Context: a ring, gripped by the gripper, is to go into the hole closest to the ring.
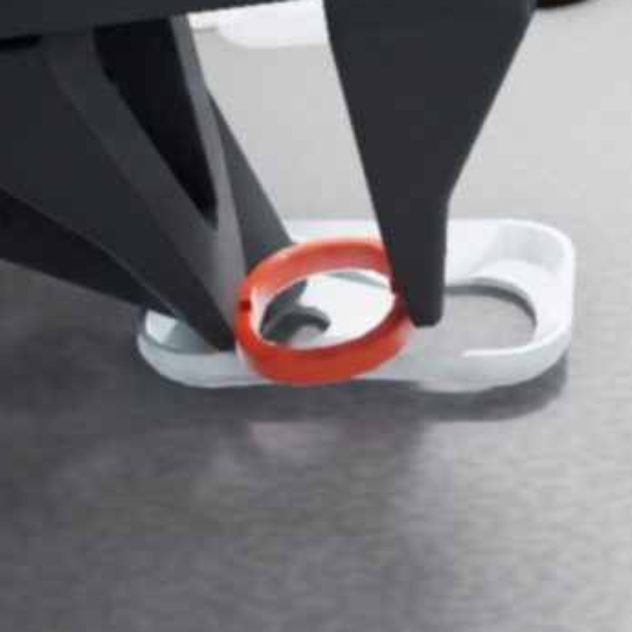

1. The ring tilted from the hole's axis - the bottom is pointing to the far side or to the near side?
far side

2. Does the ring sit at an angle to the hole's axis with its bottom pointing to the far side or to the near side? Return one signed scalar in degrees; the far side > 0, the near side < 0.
2

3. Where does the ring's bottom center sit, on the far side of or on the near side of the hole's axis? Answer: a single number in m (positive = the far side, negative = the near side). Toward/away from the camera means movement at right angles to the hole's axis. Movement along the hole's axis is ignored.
-0.014

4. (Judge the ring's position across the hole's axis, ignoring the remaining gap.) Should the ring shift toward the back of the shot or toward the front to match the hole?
Toward the back
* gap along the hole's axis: 0.003 m
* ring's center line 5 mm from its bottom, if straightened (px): (327, 285)
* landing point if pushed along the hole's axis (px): (330, 345)

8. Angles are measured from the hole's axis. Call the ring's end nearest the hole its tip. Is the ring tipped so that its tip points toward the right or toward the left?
Its tip points toward the right.

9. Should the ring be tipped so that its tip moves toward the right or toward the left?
Its tip should move toward the left.
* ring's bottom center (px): (329, 322)
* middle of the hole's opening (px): (359, 288)
